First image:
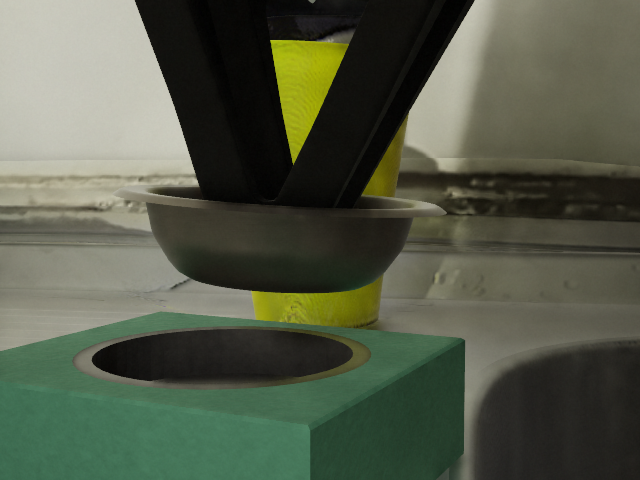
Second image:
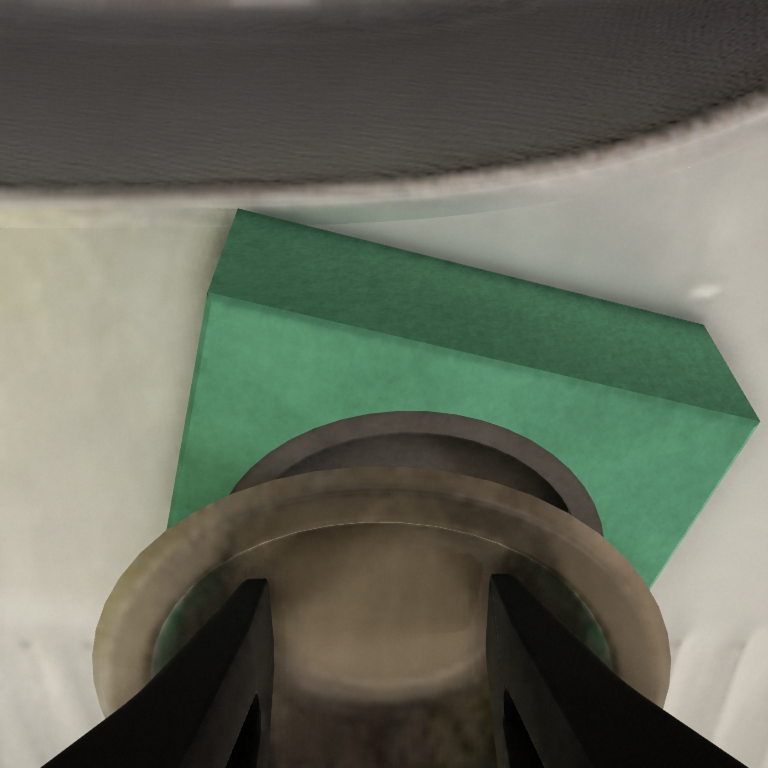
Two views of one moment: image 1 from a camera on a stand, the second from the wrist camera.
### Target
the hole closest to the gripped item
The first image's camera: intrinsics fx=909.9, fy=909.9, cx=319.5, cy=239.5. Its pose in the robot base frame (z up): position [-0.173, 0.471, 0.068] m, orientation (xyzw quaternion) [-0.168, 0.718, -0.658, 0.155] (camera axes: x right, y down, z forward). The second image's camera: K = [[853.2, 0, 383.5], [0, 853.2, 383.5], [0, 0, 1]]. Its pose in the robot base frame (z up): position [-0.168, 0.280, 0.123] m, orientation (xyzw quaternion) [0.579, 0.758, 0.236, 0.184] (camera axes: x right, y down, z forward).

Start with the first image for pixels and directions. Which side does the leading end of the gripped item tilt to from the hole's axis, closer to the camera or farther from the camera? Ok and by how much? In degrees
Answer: Farther, 1°
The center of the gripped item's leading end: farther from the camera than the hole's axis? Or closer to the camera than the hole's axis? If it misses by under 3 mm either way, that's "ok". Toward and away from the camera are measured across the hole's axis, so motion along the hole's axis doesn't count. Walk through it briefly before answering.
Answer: The first image: leading end at x=276, y=280, hole at x=224, y=352
The second image: leading end at x=382, y=595, hole at x=407, y=566
Let g be the gap along the axis, d the offset away from the first image's camera, and s the offset to the right in the first image
s ≈ 11.2 mm
In the first image it looks 15.0 mm out along the axis: 0.98 g + 0.21 d - 0.01 s = 15.0
In the second image it looks -3.7 mm across the axis (right is positive): -0.97 d - 0.24 s = -3.7
Solving: g = 15.2 mm, d = 1.0 mm
Answer: ok
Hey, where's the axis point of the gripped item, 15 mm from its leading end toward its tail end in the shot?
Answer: x=280, y=210
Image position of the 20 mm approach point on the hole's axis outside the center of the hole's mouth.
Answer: x=223, y=259
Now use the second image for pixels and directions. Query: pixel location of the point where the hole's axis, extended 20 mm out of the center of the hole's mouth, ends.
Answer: x=410, y=672
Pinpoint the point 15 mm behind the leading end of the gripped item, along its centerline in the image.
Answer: x=381, y=683
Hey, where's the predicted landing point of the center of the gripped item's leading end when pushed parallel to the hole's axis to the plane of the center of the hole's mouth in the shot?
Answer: x=382, y=518
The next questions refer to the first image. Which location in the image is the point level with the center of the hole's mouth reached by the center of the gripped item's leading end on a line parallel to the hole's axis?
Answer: x=277, y=350
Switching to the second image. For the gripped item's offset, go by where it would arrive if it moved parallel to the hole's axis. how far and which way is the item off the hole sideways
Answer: 3.9 mm left
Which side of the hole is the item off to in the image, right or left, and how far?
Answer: Left, 3.9 mm
